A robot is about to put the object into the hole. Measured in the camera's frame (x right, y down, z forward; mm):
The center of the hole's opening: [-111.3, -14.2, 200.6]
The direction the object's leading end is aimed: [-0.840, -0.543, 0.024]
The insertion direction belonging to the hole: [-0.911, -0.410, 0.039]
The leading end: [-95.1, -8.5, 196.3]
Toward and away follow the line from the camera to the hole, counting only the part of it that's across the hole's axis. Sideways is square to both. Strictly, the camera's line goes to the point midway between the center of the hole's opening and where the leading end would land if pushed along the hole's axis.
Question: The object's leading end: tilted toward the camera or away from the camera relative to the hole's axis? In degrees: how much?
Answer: toward, 2°

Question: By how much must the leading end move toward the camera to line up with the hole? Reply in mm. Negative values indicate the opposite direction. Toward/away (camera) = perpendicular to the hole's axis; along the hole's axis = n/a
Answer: -4

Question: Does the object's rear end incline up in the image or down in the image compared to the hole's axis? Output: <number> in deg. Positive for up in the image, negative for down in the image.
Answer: -8

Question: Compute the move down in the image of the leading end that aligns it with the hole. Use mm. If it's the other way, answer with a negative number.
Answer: 1
